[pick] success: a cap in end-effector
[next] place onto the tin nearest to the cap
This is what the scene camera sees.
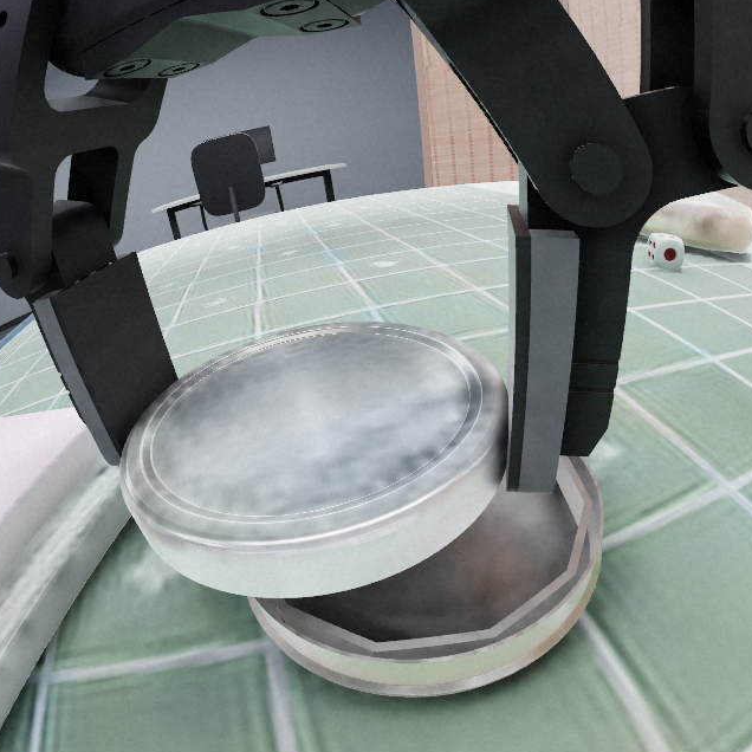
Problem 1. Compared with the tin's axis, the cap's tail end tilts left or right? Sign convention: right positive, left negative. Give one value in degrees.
1
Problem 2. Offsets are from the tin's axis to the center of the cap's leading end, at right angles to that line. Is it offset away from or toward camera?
Away
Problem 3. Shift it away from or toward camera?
Toward
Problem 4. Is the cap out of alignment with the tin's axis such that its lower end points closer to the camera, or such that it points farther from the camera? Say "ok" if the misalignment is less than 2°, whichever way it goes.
ok
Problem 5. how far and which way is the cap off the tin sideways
15.4 mm left
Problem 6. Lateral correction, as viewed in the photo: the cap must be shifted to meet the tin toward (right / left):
Right
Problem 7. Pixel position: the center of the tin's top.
(415, 492)
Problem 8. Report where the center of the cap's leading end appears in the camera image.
(314, 440)
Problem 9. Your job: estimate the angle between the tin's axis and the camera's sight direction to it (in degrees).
48°
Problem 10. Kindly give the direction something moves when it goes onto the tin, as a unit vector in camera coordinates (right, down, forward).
[0.13, 0.80, 0.59]
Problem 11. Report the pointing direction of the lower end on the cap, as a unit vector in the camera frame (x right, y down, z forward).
[0.11, 0.79, 0.60]
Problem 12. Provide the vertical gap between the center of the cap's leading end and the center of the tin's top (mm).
7.8 mm
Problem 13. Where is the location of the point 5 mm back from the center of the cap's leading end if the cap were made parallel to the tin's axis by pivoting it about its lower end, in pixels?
(308, 417)
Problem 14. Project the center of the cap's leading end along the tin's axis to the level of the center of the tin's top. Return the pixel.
(323, 474)
